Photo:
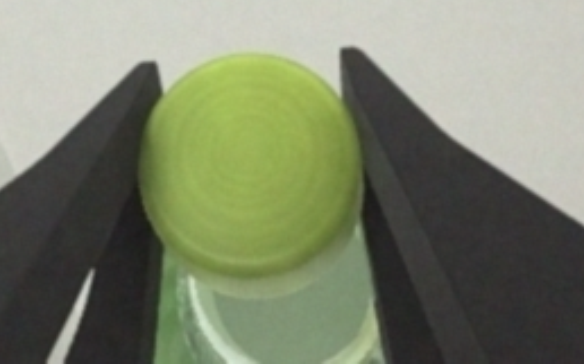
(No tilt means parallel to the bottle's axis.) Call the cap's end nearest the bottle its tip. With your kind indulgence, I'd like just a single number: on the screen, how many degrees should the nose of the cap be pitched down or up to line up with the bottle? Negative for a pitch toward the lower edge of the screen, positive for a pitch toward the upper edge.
+5°
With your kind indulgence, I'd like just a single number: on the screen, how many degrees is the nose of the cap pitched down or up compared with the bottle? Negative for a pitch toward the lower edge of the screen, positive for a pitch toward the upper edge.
-5°
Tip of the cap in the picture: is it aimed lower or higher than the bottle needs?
lower
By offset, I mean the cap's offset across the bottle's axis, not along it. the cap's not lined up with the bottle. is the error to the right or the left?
to the left
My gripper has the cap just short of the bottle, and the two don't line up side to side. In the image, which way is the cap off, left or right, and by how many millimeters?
Left, 3 mm
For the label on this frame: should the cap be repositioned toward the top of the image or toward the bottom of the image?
Bottom
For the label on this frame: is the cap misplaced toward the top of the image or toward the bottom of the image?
Top
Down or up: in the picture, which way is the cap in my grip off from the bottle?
up
